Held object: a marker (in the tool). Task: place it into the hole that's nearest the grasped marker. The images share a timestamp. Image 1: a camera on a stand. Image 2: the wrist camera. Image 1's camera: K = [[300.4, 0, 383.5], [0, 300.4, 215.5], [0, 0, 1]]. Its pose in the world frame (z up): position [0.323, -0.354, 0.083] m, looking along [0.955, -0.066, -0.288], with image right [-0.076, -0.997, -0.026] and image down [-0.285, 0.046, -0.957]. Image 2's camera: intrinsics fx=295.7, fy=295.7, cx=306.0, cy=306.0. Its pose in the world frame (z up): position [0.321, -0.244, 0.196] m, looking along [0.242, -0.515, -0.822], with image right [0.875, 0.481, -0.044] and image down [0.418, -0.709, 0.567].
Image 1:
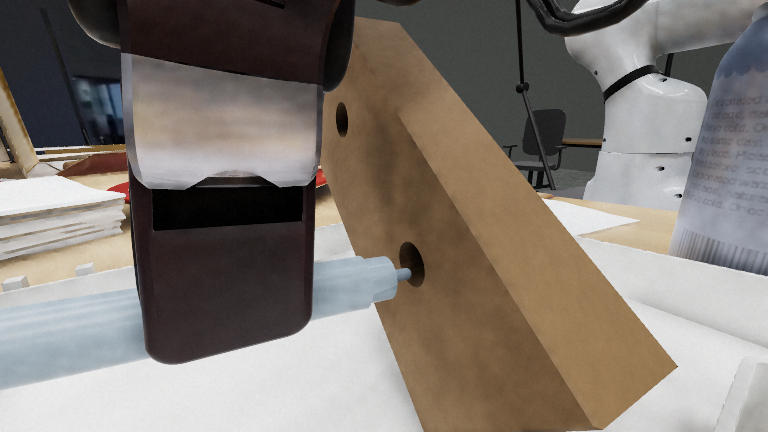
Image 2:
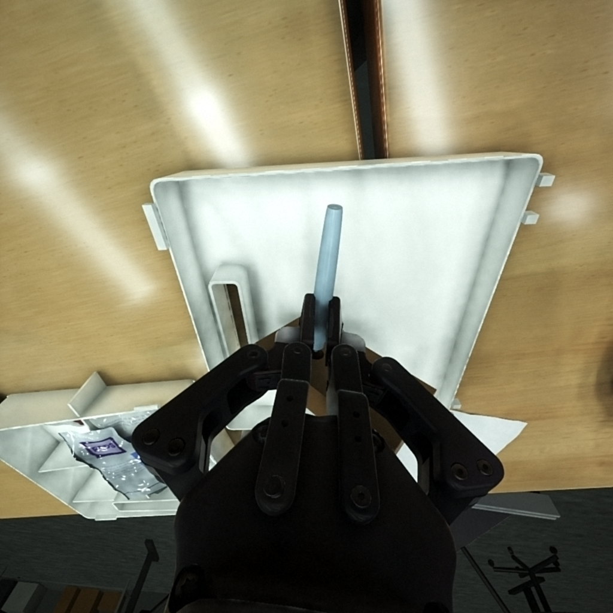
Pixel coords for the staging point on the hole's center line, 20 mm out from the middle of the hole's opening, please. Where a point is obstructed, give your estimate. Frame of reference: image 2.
(319, 330)
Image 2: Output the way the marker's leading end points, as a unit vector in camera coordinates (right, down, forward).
[-0.07, 0.76, 0.65]
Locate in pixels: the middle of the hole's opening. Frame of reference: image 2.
(315, 353)
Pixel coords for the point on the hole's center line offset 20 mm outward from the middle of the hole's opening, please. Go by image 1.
(329, 286)
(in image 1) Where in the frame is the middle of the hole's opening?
(411, 264)
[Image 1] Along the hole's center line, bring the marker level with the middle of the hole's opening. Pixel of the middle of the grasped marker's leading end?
(411, 272)
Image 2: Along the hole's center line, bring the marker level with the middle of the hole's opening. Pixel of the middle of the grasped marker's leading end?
(315, 351)
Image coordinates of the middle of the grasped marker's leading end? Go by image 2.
(315, 351)
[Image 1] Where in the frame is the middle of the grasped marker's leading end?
(410, 273)
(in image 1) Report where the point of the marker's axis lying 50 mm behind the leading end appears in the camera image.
(145, 321)
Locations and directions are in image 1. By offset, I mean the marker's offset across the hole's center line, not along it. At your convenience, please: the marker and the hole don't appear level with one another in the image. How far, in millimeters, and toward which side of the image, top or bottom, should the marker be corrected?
Toward the top, 2 mm
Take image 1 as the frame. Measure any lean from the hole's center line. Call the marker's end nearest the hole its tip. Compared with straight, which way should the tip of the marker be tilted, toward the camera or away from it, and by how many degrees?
Toward the camera, 3.9°
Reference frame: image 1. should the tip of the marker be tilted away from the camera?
no
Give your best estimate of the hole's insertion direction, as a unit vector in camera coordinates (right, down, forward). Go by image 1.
[0.88, -0.16, 0.44]
